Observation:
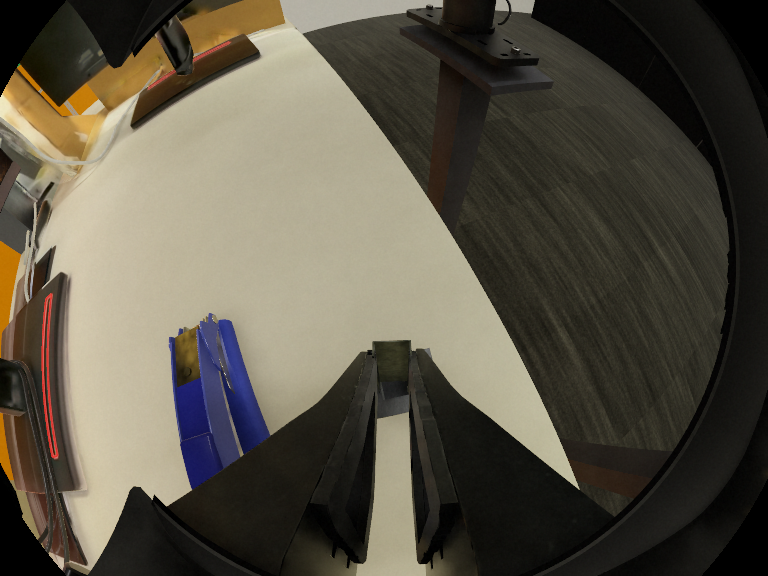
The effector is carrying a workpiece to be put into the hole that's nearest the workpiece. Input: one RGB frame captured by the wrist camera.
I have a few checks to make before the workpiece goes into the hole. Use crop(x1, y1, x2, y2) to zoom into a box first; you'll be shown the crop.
crop(330, 340, 430, 440)
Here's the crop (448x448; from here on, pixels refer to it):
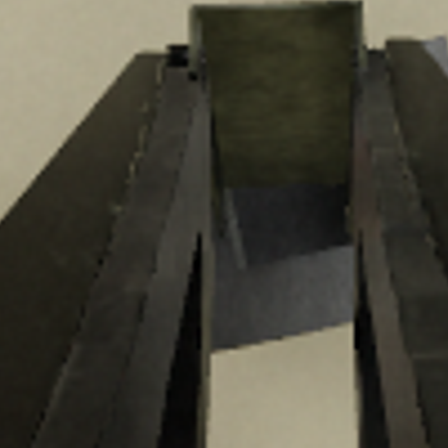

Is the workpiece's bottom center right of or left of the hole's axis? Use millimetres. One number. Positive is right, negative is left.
-2

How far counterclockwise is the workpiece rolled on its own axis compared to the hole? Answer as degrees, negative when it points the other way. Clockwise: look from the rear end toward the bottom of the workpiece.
-11

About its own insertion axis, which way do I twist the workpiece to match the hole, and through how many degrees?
Counterclockwise, through 11 degrees.

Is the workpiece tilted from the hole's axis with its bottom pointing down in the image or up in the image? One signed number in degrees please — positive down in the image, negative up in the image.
18

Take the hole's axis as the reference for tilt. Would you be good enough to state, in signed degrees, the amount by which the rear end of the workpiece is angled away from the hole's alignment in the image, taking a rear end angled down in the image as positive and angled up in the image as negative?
-18°

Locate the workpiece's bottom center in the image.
[286, 209]

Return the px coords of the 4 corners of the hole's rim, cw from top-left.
[218, 177], [379, 141], [401, 232], [238, 269]

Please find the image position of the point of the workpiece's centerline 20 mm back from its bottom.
[281, 119]

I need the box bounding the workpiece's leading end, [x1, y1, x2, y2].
[219, 179, 354, 238]

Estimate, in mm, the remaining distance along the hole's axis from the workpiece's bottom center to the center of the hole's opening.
Can't tell exactly when looking along the axis: roughly 0 to 12 mm. A look from the side would settle it.

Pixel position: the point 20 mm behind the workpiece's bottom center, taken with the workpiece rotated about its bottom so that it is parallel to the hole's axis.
[282, 198]

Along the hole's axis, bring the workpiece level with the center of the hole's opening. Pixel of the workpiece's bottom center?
[286, 210]

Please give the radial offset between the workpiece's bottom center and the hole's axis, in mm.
2
